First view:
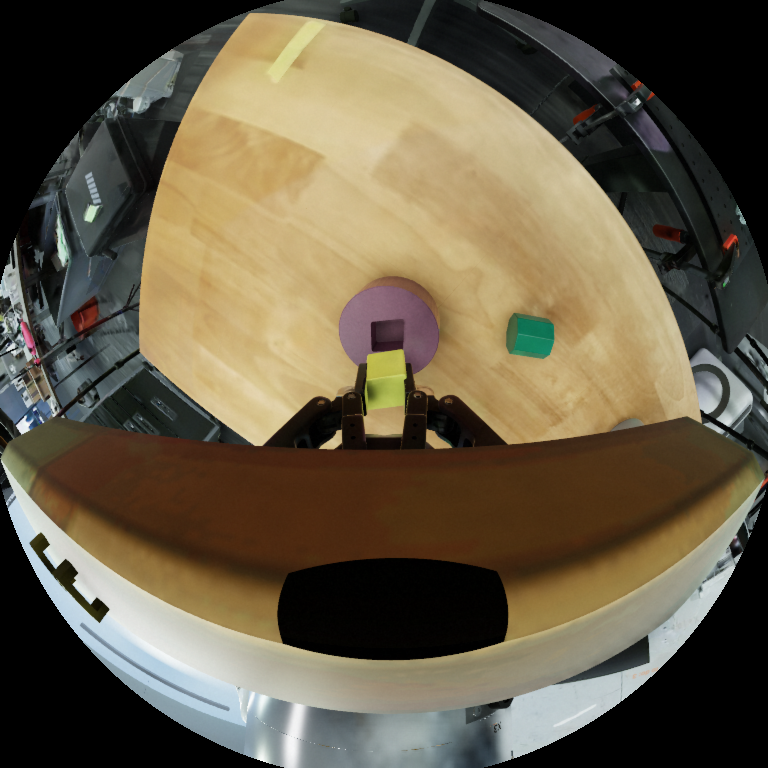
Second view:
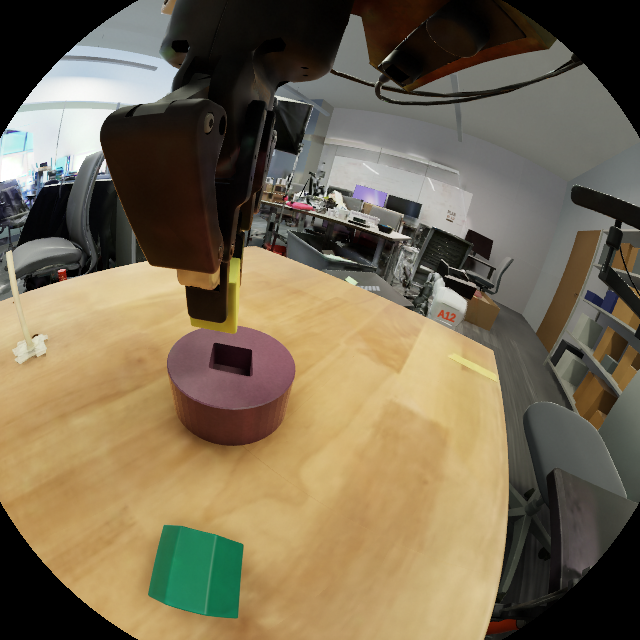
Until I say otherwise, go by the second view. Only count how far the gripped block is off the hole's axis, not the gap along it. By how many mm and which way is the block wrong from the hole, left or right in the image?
12 mm left

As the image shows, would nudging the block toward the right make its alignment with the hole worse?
No

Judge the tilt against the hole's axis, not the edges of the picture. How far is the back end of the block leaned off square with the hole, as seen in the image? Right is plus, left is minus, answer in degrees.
-4°

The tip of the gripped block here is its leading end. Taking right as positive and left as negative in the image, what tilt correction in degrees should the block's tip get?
-4°

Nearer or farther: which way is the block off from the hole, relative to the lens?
Nearer

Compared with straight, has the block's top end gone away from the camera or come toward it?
Toward

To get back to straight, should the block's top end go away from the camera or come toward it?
Away

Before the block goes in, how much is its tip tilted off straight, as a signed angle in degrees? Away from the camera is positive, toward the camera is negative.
+10°
